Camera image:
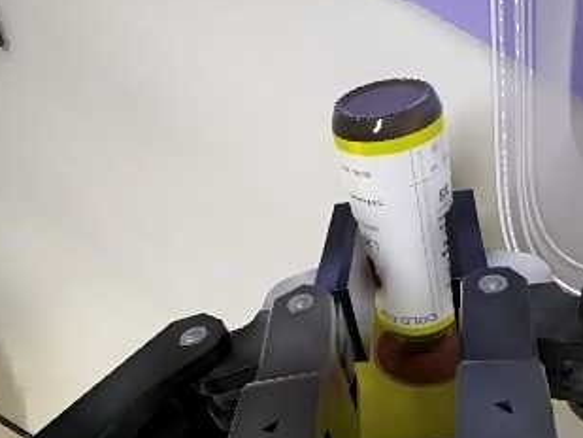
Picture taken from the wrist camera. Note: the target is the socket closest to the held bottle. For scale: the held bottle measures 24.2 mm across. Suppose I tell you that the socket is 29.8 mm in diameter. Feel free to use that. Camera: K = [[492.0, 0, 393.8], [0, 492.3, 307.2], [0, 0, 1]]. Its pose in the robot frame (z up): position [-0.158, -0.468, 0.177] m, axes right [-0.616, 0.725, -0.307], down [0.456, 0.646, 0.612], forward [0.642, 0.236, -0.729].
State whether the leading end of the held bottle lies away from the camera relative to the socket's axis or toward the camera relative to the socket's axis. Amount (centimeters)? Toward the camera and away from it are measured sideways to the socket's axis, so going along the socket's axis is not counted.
Away, 0.40 cm
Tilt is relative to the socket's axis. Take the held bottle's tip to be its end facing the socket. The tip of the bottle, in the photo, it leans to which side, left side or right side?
right
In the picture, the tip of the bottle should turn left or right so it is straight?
left
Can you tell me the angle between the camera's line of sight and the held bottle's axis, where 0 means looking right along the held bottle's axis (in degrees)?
44°
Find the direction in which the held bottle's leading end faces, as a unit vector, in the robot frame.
[0.66, 0.74, -0.10]
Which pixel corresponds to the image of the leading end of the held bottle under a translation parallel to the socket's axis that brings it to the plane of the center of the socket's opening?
[425, 338]
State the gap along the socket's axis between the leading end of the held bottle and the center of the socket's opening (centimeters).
0.32 cm
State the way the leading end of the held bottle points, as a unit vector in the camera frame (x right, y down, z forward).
[0.16, 0.72, 0.68]
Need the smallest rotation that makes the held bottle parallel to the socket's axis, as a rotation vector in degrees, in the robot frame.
[5, -4, 1]
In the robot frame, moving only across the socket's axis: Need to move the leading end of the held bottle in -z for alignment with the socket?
No
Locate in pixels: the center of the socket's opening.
[426, 347]
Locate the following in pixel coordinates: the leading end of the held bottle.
[424, 330]
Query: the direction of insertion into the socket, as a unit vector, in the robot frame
[0.66, 0.75, 0.00]
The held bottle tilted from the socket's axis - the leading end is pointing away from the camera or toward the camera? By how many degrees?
Away, 6°
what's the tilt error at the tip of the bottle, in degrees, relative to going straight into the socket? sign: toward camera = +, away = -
-6°
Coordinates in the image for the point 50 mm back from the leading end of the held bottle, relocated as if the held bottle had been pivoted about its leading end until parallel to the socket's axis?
[402, 173]
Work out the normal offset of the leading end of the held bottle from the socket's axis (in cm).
0.40 cm
